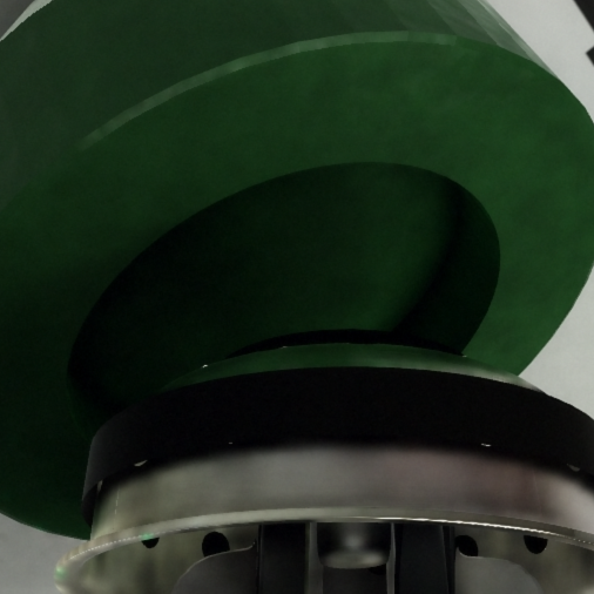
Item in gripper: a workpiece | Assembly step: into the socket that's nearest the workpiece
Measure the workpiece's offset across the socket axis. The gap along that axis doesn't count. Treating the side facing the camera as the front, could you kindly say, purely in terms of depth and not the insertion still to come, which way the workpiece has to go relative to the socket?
Toward the back

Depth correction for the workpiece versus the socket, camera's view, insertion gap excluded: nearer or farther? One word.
farther

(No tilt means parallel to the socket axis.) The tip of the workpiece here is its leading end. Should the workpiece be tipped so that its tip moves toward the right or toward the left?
Its tip should move toward the left.

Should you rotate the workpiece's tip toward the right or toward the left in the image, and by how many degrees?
Toward the left, 24°

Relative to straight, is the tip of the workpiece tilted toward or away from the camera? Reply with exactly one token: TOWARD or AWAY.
TOWARD
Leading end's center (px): (344, 387)
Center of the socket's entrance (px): (293, 342)
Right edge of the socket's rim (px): (498, 240)
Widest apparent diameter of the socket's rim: 464 px
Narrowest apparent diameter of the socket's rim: 272 px
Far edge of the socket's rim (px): (345, 443)
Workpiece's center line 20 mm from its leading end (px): (346, 515)
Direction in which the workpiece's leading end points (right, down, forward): [0.02, -0.87, 0.50]
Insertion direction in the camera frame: [-0.34, -0.68, 0.65]
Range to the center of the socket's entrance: 17.1 cm
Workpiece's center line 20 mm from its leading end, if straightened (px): (398, 494)
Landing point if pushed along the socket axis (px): (308, 317)
